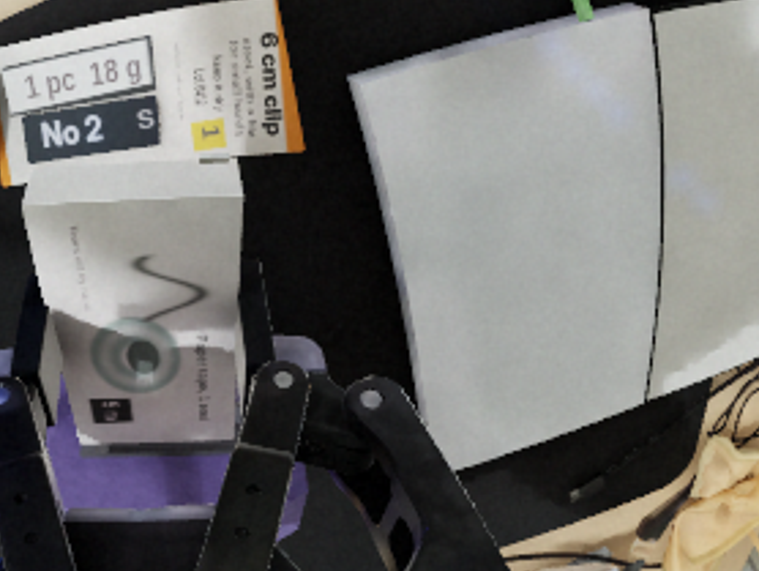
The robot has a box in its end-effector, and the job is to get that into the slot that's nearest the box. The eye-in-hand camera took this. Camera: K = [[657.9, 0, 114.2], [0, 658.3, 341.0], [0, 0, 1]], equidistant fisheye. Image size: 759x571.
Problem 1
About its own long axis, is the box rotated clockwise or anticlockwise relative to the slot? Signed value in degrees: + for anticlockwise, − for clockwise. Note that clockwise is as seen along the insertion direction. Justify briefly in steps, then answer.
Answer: Across its leading end, its midline runs from (82, 425) to (232, 420)
Matched to the slot, that would run from (82, 424) to (232, 421)
So it's rolled about 1° anticlockwise
So: 1
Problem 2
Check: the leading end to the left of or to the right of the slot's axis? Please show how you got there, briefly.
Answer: Leading end at (156, 423), slot at (172, 429)
Gap along the axis ≈ 7.1 mm
Pushed straight in, it lands at (158, 435)
Its miss has a component of 14.7 px to the left
Scale that way ≈ 2.99 px/mm
Offset = 14.7 / 2.99 = 4.9 mm
So: left
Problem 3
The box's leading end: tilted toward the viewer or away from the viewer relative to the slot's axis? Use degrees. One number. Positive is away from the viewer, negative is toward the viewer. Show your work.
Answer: Leading end at (156, 423)
50 mm back along its center line: (146, 314)
If it were straight, that would be at (144, 316)
The difference has a component of 2.2 px away from the viewer
At about 2.68 px/mm, that's 2.2 / 2.68 = 0.8 mm
Its rear end leans asin(0.8 / 50) = 1° that way, so its leading end points toward the viewer
So: -1
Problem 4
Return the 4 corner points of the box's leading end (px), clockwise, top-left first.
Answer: (83, 406), (230, 401), (234, 440), (80, 445)
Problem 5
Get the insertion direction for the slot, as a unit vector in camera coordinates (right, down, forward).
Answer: [0.11, 0.66, 0.74]
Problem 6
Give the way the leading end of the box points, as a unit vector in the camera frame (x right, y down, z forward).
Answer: [0.10, 0.68, 0.73]
